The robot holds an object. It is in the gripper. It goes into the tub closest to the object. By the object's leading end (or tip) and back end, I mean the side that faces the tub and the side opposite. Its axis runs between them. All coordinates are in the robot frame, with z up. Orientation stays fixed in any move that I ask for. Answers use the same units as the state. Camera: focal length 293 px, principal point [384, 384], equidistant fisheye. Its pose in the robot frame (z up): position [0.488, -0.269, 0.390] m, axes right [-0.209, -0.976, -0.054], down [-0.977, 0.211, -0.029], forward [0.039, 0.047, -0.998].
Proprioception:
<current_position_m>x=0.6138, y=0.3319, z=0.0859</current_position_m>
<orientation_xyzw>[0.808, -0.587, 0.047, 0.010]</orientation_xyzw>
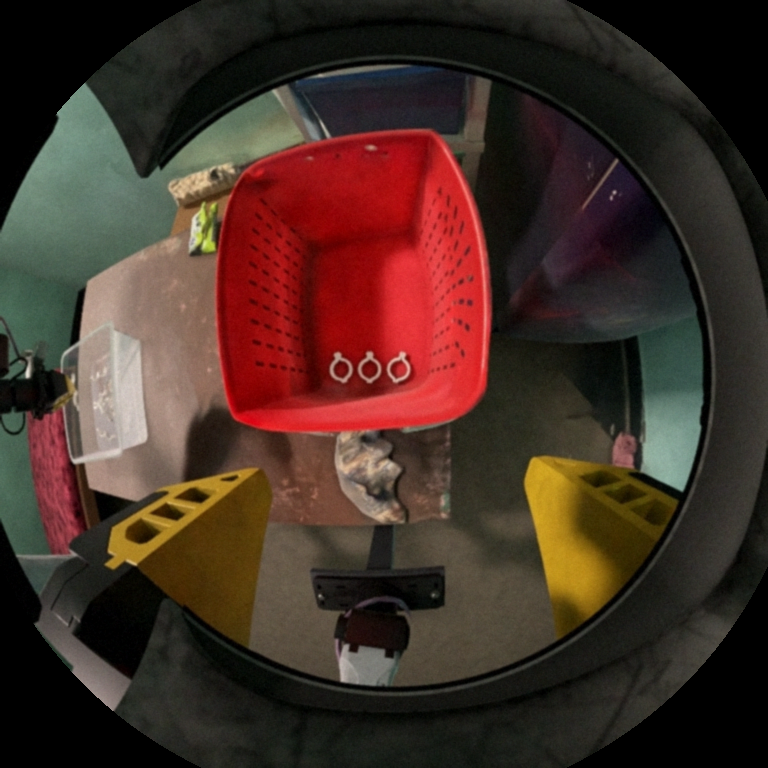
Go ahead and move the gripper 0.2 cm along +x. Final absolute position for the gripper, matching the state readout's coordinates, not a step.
x=0.6158, y=0.3319, z=0.0859
